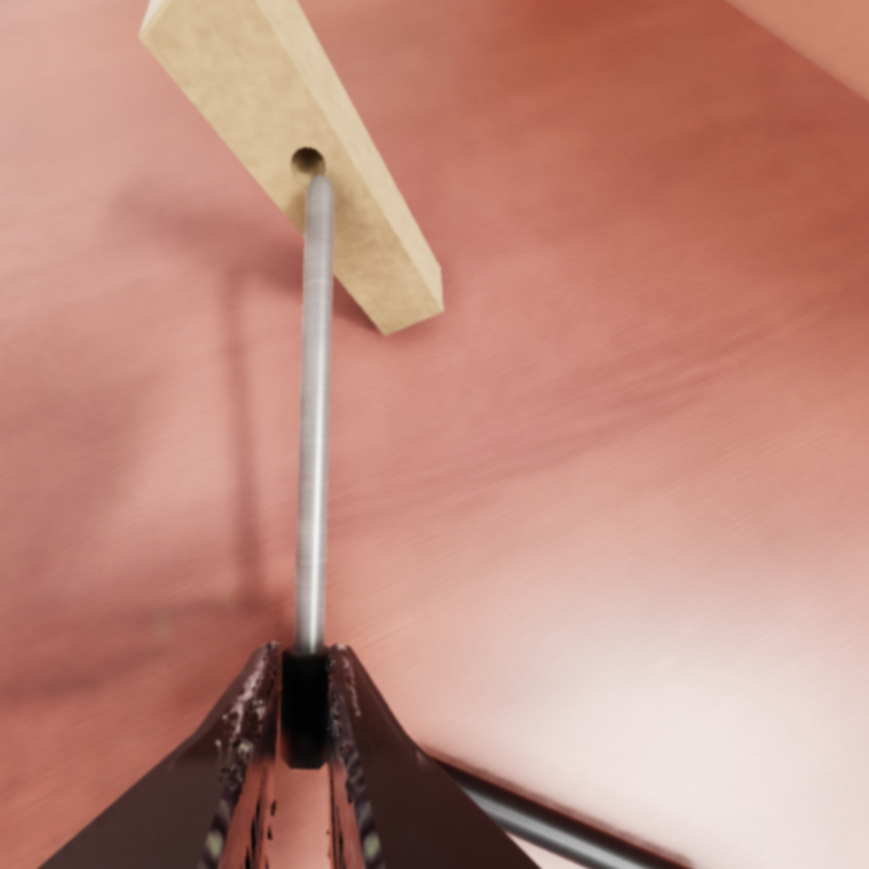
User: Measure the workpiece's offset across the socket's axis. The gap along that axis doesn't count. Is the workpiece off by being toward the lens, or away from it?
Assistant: Away from the lens, 1.3 mm.
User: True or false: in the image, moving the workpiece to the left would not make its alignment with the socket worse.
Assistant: True
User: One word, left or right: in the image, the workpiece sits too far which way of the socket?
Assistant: right
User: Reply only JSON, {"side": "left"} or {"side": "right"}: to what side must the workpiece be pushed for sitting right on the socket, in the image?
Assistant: {"side": "left"}
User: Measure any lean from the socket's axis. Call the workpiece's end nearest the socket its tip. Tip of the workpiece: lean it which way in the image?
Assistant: Right
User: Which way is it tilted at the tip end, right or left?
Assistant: left
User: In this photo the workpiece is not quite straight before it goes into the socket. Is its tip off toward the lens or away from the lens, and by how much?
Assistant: Toward the lens, 16°
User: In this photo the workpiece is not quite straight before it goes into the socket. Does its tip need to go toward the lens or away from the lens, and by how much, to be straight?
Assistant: Away from the lens, 16°
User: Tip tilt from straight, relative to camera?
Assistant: 16° toward the camera.
